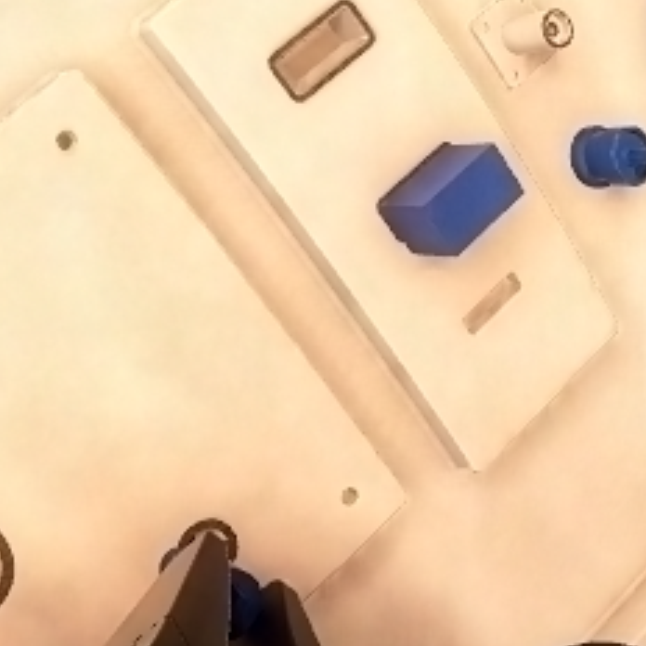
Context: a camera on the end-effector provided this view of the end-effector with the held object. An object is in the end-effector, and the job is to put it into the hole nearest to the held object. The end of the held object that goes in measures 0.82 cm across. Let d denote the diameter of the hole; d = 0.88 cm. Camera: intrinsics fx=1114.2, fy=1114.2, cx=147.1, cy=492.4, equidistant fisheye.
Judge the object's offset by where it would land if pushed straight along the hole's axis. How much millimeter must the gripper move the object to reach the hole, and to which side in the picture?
7 mm to the right
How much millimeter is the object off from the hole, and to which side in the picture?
7 mm to the left
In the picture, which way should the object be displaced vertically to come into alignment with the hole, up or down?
Up
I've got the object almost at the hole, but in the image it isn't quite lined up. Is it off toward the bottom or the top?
bottom
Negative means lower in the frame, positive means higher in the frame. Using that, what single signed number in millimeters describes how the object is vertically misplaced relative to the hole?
-1 mm
